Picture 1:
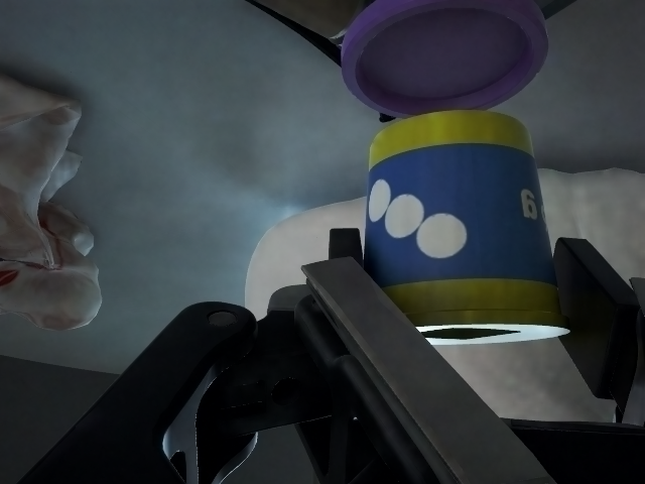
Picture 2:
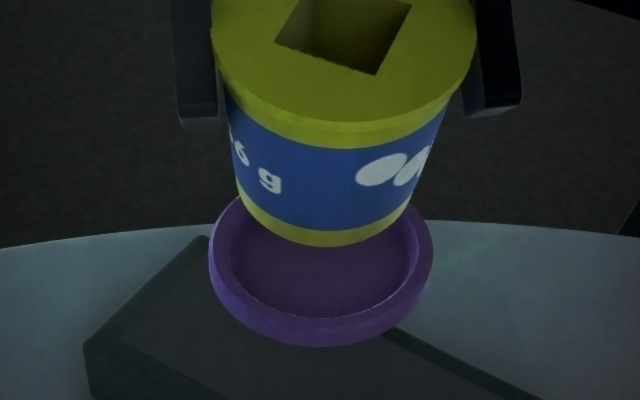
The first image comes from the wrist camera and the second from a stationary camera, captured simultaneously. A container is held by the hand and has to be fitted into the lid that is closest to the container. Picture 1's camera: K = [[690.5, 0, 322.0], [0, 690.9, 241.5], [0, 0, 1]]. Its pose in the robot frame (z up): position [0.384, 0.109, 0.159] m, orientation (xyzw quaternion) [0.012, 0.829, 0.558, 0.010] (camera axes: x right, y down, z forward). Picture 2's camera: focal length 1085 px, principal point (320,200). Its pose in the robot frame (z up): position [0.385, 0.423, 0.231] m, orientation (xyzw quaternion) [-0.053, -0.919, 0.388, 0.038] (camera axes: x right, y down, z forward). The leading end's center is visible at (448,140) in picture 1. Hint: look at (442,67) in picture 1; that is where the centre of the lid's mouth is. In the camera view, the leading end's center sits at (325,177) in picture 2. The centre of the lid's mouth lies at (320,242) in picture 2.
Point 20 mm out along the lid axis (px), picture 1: (447,136)
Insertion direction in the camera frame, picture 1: [0.00, -0.93, 0.38]
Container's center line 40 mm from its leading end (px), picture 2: (337,42)
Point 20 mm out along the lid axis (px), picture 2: (323,178)
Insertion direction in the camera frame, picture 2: [-0.03, 0.72, 0.70]
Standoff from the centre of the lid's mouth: 20.9 mm
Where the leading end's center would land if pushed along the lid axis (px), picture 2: (322,244)
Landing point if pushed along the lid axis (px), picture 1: (442,68)
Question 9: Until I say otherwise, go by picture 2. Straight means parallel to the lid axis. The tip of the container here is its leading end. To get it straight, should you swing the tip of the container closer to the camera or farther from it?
closer
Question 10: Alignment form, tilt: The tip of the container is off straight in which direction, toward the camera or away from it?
The tip is off straight by 8.8° away from the camera.
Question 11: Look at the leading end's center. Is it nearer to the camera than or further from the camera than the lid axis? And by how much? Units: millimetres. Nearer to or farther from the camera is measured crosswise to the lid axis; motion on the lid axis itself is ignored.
Nearer, 0.6 mm
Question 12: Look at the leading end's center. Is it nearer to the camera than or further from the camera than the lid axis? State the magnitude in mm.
Nearer, 0.6 mm
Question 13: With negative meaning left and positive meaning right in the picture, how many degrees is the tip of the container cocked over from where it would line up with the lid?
-1.9°
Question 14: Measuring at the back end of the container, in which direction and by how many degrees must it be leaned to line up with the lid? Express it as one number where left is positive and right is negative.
+1.9°
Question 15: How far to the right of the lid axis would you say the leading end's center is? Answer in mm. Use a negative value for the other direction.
0.3
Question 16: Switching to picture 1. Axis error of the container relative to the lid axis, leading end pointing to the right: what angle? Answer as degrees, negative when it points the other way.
1.1
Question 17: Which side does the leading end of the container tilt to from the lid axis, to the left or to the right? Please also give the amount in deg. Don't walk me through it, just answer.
Right, 1.1°
